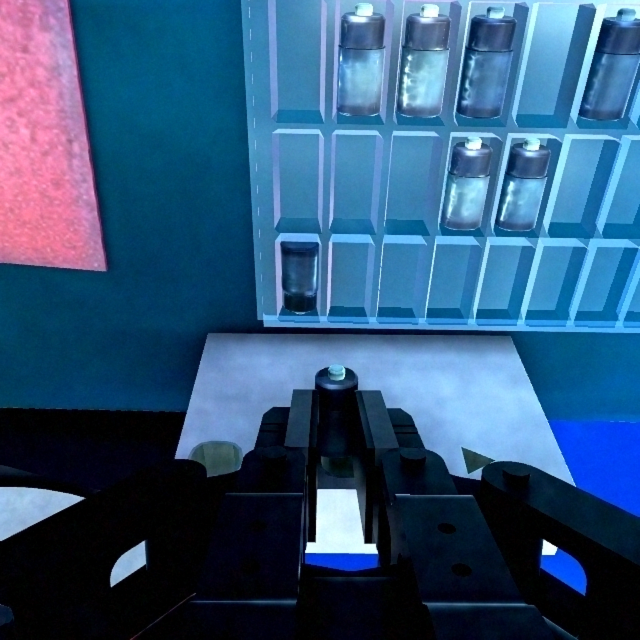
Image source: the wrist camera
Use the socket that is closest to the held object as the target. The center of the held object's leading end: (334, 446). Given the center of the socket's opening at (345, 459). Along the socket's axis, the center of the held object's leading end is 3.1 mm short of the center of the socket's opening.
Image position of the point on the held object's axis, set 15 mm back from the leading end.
(335, 403)
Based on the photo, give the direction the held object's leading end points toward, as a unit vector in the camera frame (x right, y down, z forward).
[-0.01, 0.87, 0.49]
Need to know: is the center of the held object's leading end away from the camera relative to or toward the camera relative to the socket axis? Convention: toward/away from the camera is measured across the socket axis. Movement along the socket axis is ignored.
away
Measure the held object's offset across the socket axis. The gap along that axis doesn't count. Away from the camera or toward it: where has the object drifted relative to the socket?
Away from it
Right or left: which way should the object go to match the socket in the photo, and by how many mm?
Right, 3 mm
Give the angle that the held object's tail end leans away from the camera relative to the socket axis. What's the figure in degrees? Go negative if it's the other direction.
+6
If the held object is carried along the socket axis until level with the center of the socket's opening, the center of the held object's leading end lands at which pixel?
(334, 454)
